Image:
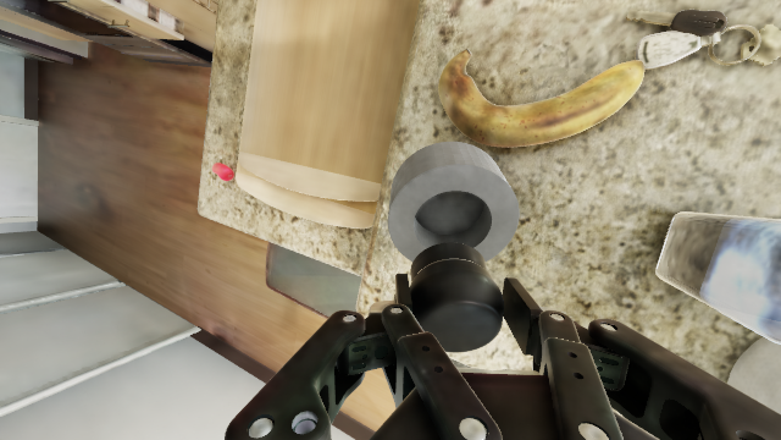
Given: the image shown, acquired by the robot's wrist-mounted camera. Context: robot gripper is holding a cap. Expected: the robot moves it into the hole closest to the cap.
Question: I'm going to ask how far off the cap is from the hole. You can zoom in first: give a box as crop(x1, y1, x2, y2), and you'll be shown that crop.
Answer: crop(310, 130, 530, 350)
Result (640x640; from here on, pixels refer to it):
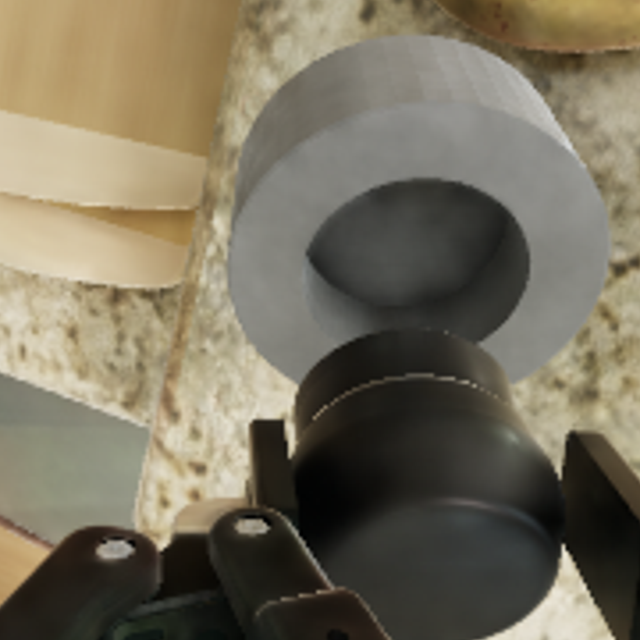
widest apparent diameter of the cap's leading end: 222 px
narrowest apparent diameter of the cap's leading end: 160 px
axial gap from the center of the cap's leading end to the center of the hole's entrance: 41.4 mm
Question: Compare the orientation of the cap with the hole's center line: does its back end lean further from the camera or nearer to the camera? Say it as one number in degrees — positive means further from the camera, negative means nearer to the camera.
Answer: -1
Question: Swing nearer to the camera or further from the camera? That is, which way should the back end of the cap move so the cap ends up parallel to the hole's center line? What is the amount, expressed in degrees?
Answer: further, 1 degree
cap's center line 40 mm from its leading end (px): (430, 570)
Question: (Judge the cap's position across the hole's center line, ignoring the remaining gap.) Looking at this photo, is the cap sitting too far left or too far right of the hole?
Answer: It's sitting too far left.
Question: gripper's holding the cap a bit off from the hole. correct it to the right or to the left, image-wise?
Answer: to the right
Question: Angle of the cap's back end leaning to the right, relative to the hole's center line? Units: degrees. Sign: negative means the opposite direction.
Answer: +1
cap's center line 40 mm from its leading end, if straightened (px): (426, 573)
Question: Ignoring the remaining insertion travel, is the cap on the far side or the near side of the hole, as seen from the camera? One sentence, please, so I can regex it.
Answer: It is on the far side.
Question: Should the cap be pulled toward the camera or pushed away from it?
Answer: pulled
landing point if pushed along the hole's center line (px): (383, 299)
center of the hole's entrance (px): (414, 277)
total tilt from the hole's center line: 1 degree
